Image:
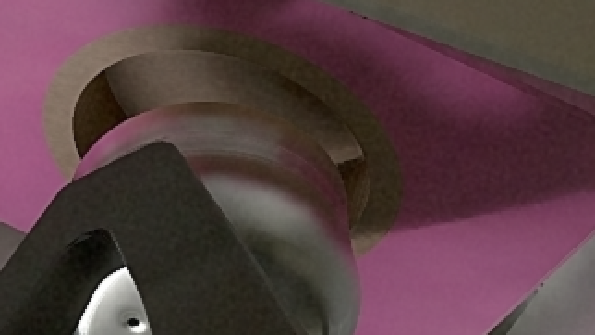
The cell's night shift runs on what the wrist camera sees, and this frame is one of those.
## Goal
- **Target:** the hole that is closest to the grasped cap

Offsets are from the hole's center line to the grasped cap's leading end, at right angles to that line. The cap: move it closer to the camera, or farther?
Closer

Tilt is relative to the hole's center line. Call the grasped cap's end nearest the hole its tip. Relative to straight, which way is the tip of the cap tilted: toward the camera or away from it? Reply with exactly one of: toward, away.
away

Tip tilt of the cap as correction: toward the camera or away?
As correction, the tip should be tilted 13.8° toward the camera.

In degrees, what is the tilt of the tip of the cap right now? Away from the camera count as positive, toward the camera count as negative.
+13.8°

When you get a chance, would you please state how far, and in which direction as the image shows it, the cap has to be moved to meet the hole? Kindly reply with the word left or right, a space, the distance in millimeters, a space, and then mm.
left 0.9 mm

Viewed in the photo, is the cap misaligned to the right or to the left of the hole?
Right

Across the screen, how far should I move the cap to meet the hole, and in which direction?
0.9 mm to the left

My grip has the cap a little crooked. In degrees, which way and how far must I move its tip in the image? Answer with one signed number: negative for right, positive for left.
-11.8°

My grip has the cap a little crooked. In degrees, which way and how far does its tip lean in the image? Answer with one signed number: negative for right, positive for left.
11.8°

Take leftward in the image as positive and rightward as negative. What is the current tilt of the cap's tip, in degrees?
11.8°
